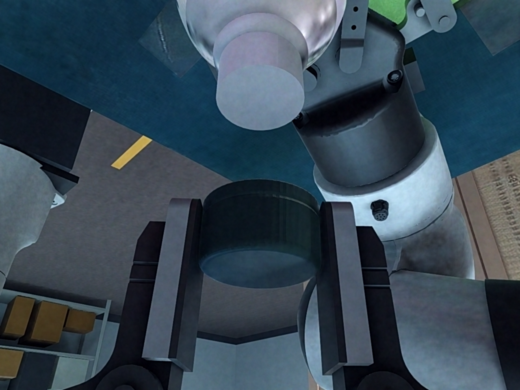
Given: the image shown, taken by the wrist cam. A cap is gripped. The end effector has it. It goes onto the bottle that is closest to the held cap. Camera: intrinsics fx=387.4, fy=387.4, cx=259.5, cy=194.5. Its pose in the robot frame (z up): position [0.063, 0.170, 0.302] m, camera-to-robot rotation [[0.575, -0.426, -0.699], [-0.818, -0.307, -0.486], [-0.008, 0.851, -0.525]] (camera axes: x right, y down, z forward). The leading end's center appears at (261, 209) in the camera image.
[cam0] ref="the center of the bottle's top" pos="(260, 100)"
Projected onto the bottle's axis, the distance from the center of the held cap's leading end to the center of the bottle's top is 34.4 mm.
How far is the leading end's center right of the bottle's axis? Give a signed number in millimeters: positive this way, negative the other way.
0.5

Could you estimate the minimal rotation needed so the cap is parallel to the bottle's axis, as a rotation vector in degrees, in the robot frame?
[0, 1, 0]

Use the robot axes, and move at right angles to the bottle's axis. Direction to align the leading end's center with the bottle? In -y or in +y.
+y

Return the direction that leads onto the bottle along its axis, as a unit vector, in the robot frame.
[0.00, 0.00, -1.00]

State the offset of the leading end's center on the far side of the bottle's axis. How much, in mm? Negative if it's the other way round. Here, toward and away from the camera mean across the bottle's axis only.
6.7

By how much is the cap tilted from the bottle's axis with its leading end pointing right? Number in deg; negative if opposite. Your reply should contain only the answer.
1

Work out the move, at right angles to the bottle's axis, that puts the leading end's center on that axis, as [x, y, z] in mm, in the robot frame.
[5.2, 4.3, 0.0]

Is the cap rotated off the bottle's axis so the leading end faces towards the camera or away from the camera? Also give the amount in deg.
0 degrees
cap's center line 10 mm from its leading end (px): (260, 243)
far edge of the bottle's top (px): (260, 130)
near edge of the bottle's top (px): (260, 65)
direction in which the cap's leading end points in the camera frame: [0.02, -0.85, 0.52]
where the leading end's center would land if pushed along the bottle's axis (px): (261, 116)
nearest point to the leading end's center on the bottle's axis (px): (259, 197)
